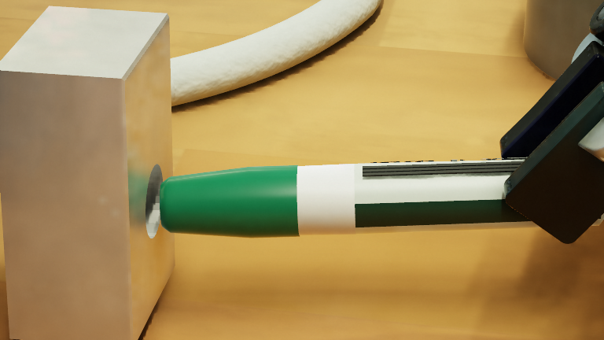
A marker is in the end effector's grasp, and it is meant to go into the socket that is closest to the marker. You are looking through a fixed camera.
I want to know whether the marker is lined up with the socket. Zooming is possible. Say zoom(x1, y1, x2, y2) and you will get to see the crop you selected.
zoom(50, 20, 370, 340)
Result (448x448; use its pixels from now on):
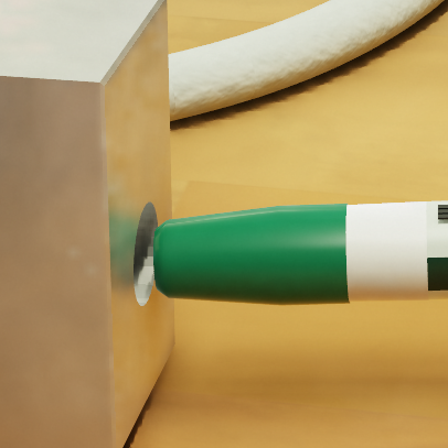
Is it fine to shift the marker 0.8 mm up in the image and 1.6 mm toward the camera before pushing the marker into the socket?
Not yet. Swing the marker's rear end 6° down in the image and 6° toward the camera, pivoting on its leading end. Then make that move, and guide it straight in.
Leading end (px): (157, 259)
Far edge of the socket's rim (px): (157, 254)
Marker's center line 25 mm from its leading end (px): (297, 256)
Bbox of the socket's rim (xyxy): [133, 201, 158, 305]
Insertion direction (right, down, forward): [-0.99, -0.07, 0.15]
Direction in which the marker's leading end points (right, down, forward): [-1.00, 0.02, 0.05]
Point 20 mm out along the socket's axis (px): (257, 262)
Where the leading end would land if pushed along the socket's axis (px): (147, 258)
